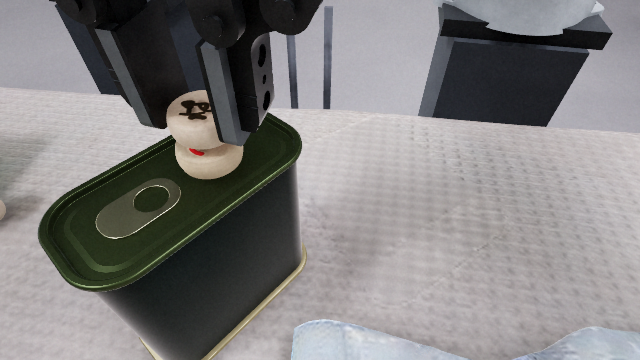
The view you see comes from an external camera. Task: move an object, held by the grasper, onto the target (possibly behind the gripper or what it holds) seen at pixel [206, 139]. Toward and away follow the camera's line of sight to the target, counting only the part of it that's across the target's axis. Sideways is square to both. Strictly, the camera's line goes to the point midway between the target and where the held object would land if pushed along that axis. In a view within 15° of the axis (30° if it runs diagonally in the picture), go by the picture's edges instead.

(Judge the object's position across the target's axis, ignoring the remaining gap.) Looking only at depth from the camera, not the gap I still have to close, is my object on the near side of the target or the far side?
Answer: It's on the far side.

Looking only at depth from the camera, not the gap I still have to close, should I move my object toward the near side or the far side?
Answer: Toward the near side.

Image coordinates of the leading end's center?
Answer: (206, 129)

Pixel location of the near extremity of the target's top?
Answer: (212, 159)

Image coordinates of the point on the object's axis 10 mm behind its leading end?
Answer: (200, 107)

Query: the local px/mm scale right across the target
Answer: 2.8

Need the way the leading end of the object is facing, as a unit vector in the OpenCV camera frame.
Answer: [-0.03, 0.68, 0.73]

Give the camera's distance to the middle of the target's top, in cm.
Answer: 14.1 cm

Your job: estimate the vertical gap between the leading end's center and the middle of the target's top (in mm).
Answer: 3

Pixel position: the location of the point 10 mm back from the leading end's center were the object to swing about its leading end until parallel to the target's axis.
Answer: (200, 107)

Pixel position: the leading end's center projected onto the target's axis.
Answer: (205, 133)

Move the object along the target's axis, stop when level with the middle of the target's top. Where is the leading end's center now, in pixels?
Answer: (208, 135)
